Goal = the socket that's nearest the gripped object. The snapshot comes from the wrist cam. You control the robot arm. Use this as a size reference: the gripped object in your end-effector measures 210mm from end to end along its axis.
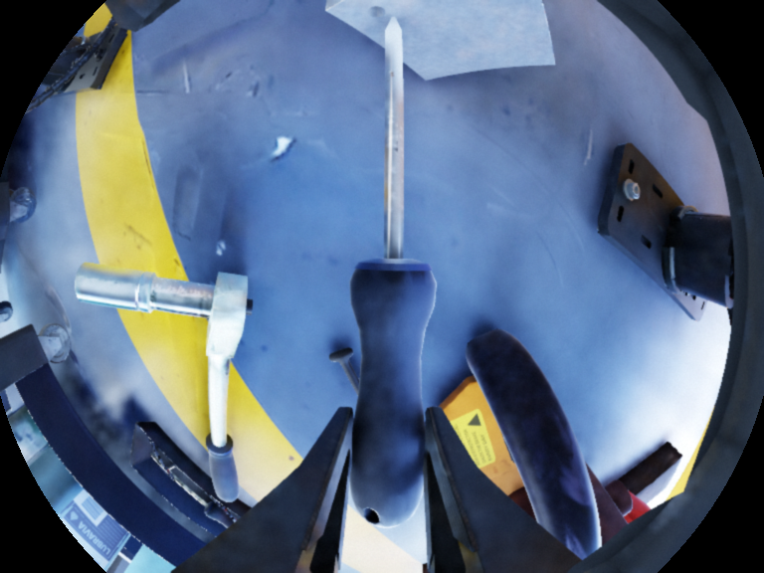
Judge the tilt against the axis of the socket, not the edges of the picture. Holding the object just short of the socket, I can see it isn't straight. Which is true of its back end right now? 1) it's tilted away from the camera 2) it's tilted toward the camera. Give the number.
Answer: 2
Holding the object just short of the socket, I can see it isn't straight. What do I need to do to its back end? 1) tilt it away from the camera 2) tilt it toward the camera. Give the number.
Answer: 1
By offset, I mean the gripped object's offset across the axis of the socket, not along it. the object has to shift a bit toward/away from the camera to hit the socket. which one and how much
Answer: toward, 3.4 mm
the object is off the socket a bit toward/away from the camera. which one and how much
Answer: away, 3.4 mm
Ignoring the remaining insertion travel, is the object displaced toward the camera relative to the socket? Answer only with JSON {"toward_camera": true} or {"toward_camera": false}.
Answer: {"toward_camera": false}
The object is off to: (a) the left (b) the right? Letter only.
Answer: b
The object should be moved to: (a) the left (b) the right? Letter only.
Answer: a
